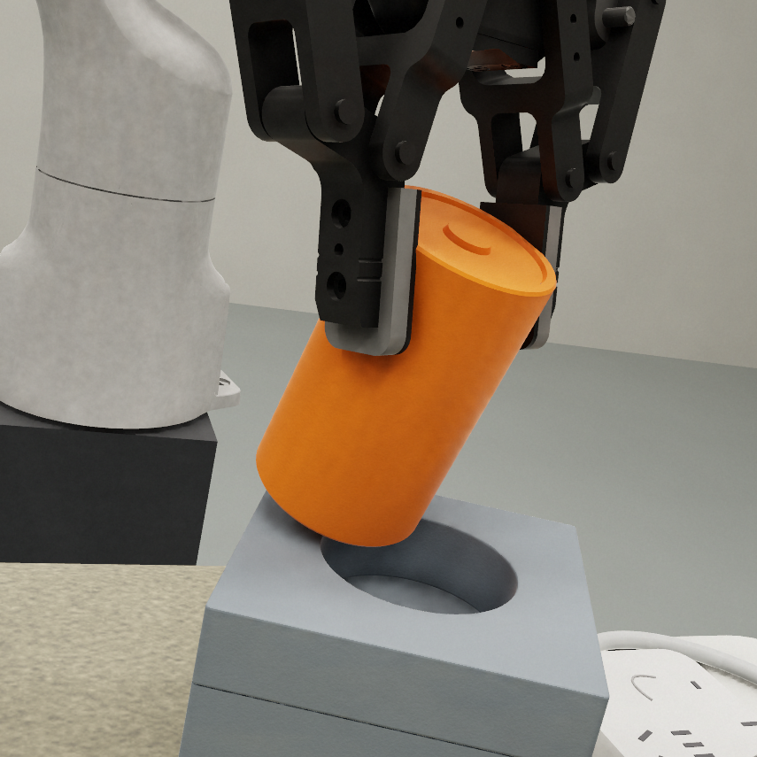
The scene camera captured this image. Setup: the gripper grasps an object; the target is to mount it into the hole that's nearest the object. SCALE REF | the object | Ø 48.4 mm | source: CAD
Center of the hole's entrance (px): (419, 559)
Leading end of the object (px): (338, 484)
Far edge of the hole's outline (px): (424, 518)
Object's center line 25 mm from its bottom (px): (375, 414)
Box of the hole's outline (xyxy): [320, 513, 517, 613]
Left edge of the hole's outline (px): (321, 537)
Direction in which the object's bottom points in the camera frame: [-0.42, 0.80, 0.43]
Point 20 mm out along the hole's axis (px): (436, 489)
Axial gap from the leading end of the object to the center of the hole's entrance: 8.6 mm
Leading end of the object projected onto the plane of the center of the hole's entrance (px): (332, 513)
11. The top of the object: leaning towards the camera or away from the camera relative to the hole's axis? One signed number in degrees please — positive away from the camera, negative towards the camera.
-11
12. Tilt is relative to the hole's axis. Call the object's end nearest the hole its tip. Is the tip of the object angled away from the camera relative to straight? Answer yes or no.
yes
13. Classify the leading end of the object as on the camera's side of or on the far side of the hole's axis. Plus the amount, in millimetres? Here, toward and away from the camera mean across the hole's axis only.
16.2 mm to the far side
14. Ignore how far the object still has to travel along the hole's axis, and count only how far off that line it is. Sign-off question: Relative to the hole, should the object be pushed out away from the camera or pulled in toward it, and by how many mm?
In toward the camera, 16.2 mm
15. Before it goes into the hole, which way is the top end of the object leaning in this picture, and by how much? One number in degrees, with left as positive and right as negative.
-14°
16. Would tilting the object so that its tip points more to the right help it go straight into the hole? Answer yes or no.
yes
